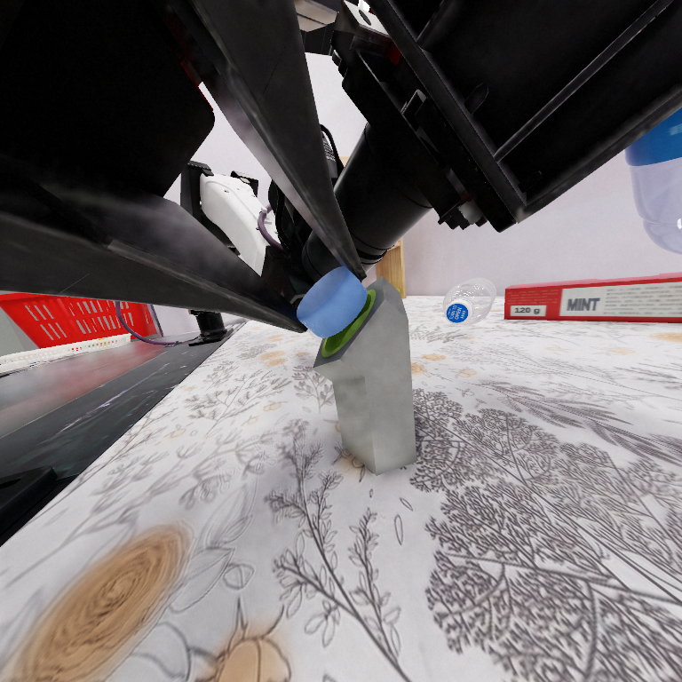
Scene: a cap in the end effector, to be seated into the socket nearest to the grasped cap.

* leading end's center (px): (339, 311)
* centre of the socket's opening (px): (346, 322)
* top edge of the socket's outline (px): (368, 294)
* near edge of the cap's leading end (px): (352, 322)
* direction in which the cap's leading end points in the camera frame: [0.63, 0.58, 0.51]
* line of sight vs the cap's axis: 65°
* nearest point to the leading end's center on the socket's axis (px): (336, 314)
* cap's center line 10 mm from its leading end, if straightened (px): (323, 298)
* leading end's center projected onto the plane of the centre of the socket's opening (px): (349, 319)
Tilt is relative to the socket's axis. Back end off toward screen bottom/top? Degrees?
Toward screen top, 7°
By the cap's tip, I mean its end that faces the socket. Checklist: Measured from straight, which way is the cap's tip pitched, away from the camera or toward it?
The tip is pitched 13° away from the camera.
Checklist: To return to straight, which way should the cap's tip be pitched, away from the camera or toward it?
The tip should be pitched 13° toward the camera.
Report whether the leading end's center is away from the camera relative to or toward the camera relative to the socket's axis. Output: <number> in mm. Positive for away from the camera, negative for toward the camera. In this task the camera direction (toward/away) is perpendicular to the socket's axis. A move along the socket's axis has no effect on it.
-1.0
